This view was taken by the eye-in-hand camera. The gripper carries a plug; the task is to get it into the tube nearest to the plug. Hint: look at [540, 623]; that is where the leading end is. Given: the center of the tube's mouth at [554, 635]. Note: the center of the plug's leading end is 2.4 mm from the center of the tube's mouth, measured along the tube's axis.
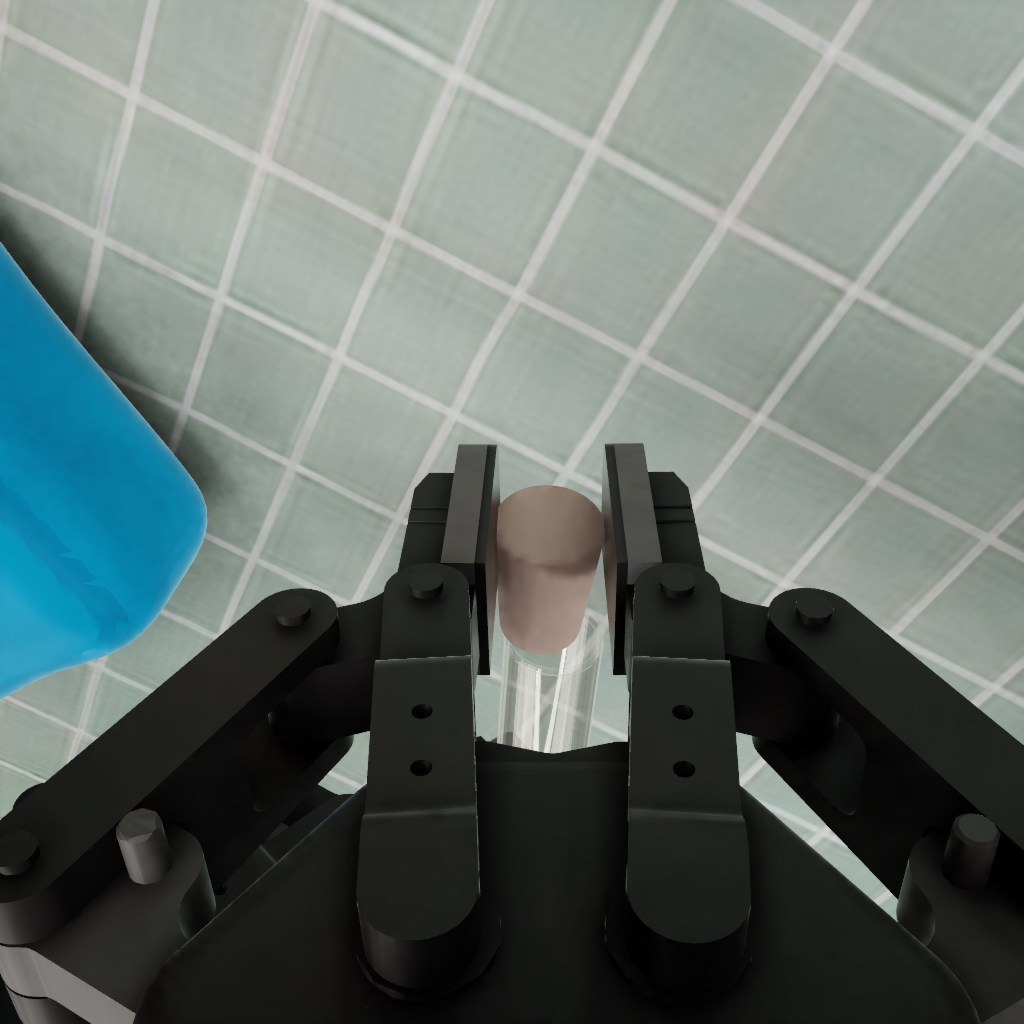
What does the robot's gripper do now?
Tilt the plug's back end 7° away from the camera, pivoting on its leading end. Shift the plug 3 mm right. Then slide it straight in.
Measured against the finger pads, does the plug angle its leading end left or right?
left
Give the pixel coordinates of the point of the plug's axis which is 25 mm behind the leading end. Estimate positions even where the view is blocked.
[548, 532]
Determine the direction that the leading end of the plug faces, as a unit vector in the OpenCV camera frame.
[-0.04, 0.70, 0.71]
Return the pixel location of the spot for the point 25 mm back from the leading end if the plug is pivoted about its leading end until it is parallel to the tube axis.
[549, 521]
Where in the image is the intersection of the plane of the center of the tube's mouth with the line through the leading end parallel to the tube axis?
[539, 632]
